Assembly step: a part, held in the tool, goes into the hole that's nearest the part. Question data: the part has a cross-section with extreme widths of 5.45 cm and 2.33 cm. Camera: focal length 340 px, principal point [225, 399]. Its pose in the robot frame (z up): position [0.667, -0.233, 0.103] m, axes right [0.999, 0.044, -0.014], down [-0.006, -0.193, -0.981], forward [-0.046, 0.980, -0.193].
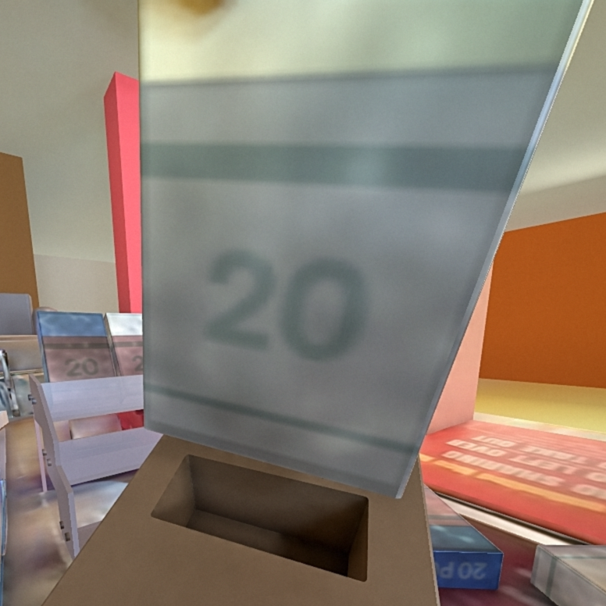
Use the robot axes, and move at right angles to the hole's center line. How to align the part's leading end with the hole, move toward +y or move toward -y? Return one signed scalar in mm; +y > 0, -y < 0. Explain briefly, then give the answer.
Move to the right ≈ -1.6 mm, along [0.99, -0.09, -0.04]
Move away from the viewer ≈ -2.0 mm, along [0.10, 0.90, 0.43]
y: -1.6 × -0.09 + -2.0 × 0.9 = -1.7 mm
Final answer: -1.7
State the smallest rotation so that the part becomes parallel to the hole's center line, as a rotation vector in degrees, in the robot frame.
[12, -6, -3]
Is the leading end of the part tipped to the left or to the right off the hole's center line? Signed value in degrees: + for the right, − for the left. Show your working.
Leading end at [270, 435]
50 mm back along its center line: [312, 185]
If it were straight, that would be at [287, 181]
The difference has a component of 28.7 px to the right
At about 6.41 px/mm, that's 28.7 / 6.41 = 4.5 mm
Its back end leans asin(4.5 / 50) = 5° that way, so its leading end points to the left
Final answer: -5
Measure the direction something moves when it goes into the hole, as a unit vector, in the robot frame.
[0.00, 0.44, -0.90]
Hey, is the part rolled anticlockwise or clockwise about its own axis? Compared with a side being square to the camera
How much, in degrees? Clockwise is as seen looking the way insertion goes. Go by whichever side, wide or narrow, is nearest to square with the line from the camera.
8 degrees clockwise
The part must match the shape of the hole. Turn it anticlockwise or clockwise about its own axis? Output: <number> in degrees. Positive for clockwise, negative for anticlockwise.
-1
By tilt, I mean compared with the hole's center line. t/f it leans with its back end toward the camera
false
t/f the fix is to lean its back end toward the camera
true
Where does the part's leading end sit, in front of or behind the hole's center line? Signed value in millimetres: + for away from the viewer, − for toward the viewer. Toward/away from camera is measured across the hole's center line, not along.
2.0
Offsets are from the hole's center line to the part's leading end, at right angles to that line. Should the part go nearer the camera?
Yes
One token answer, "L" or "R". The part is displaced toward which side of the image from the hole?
R
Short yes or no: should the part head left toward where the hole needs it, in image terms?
Yes
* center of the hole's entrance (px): [260, 506]
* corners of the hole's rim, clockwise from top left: [186, 453], [368, 497], [367, 583], [149, 516]
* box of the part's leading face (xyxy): [141, 392, 401, 501]
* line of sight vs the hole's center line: 36 degrees
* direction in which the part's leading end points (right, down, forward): [-0.09, 0.90, 0.42]
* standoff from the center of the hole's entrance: 24.9 mm
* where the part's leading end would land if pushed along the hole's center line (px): [266, 501]
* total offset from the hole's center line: 2.5 mm
